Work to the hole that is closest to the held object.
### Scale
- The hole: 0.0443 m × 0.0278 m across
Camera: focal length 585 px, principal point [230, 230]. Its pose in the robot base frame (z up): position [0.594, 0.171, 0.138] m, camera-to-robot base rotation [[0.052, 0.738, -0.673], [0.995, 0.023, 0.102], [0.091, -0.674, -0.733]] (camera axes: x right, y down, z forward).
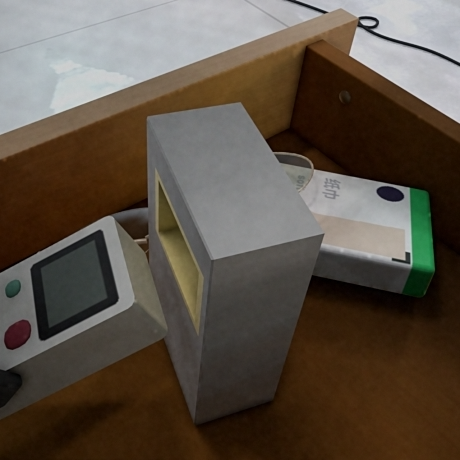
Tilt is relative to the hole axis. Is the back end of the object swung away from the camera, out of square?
Yes

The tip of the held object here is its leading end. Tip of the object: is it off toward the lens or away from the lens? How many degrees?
Toward the lens, 23°

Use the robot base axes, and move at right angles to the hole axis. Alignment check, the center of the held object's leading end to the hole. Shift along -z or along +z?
+z

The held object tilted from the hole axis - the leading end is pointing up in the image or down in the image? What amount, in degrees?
14 degrees up

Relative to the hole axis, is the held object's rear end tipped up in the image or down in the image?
Down

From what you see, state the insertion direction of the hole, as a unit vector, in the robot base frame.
[-0.31, 0.95, 0.00]

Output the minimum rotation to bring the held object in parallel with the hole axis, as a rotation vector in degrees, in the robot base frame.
[-25, -8, 2]

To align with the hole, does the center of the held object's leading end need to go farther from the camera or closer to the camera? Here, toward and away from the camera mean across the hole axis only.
Farther

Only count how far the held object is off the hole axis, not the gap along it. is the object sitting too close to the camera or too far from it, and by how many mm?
too close to the camera, 2.7 mm

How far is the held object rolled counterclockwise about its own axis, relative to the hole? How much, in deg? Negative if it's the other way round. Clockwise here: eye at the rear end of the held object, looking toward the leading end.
1

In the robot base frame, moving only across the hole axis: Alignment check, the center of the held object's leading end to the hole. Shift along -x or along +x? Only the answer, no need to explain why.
-x

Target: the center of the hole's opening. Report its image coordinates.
[176, 250]

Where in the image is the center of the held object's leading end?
[140, 272]

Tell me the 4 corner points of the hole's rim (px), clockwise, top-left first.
[158, 179], [198, 272], [194, 322], [158, 232]

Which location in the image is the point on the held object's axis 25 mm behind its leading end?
[77, 305]

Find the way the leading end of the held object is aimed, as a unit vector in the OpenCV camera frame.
[0.88, -0.46, -0.08]

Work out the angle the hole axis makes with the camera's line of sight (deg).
78

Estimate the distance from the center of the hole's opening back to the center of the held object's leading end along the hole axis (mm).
14.5

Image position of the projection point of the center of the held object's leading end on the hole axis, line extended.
[136, 259]

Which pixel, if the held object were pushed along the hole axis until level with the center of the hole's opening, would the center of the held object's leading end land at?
[181, 263]
